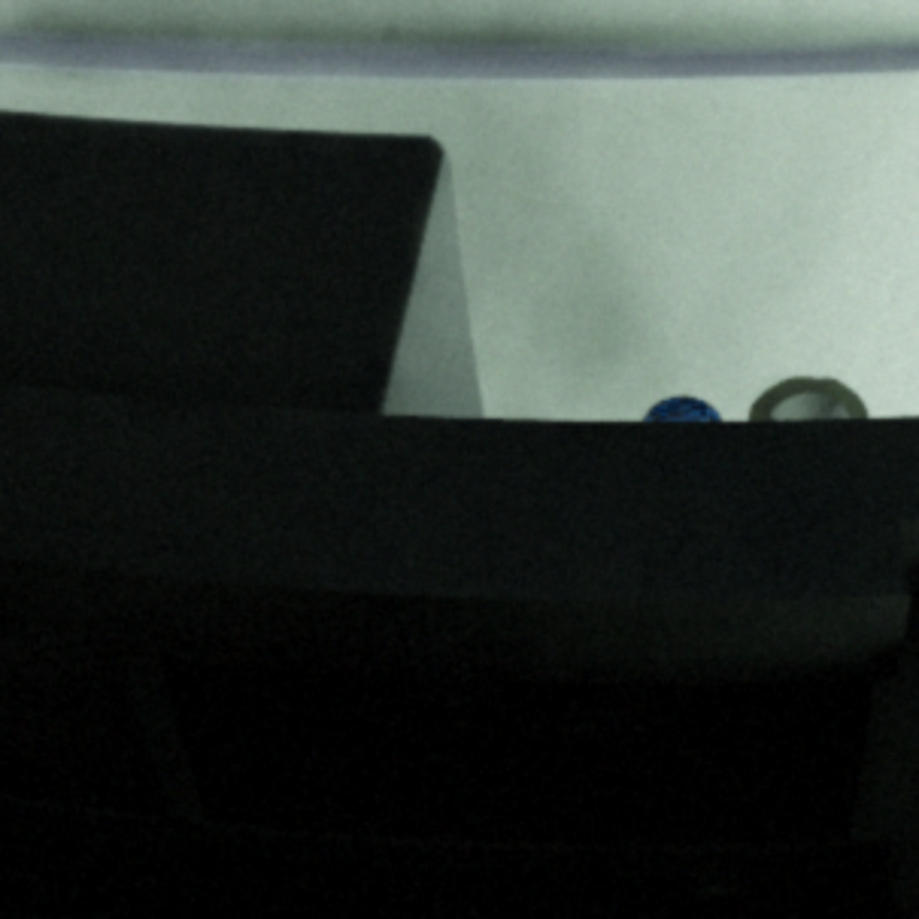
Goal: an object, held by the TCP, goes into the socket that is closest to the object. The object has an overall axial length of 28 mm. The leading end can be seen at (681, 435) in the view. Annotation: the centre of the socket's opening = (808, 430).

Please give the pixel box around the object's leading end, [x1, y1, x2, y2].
[637, 393, 726, 475]
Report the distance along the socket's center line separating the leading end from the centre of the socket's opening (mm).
13.6 mm
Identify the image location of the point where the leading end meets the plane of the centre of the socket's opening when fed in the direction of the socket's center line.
(679, 378)
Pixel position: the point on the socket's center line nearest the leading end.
(820, 489)
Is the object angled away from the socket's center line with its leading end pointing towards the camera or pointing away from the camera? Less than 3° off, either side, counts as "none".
Away
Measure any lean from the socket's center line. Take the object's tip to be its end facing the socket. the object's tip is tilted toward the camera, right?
no
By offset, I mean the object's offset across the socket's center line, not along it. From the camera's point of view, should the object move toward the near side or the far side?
Toward the far side.
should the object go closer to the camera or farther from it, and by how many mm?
farther from the camera, 7.9 mm
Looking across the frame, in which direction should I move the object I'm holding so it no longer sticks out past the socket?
To the right.
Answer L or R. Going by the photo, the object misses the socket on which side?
L
